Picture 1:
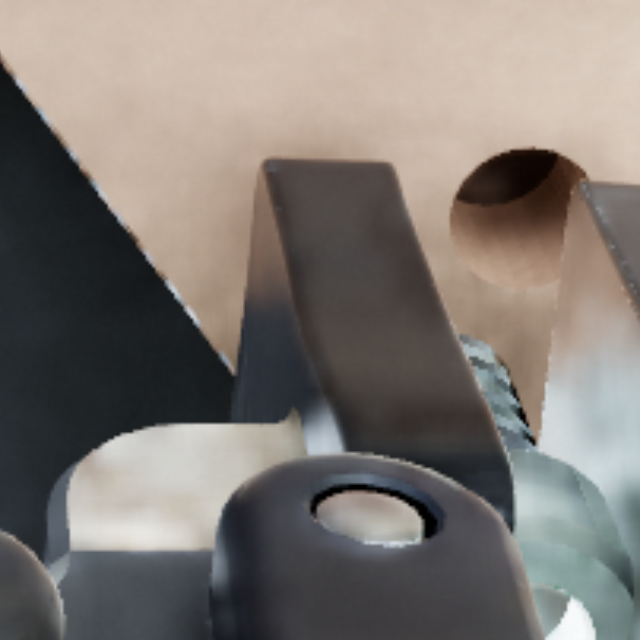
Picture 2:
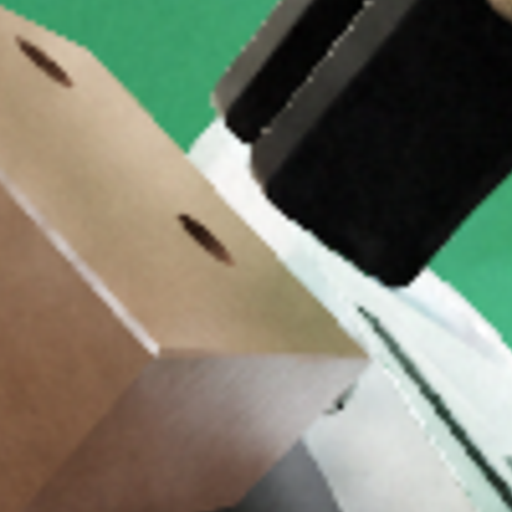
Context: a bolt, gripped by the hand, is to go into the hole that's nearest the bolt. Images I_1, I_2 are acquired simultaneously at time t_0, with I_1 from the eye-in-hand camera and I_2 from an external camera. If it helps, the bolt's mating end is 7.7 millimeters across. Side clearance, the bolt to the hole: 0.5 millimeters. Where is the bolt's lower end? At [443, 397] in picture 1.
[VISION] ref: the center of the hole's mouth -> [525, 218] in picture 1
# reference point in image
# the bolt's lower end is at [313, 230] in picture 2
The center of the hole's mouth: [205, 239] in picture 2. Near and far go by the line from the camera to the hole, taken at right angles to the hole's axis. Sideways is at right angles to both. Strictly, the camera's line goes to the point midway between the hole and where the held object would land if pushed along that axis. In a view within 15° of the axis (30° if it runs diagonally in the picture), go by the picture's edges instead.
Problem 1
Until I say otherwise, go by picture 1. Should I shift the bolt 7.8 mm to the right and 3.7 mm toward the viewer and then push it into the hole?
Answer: Yes. It's already straight, so go ahead.
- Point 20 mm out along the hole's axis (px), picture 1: [596, 384]
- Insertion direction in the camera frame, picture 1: [-0.05, -0.29, 0.96]
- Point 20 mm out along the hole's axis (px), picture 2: [324, 97]
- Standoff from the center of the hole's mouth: 9.3 mm
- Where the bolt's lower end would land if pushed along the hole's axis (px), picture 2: [258, 291]
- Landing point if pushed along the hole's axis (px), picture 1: [417, 320]
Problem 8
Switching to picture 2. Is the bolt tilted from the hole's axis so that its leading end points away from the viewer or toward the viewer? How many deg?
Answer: Away, 0.4 degrees
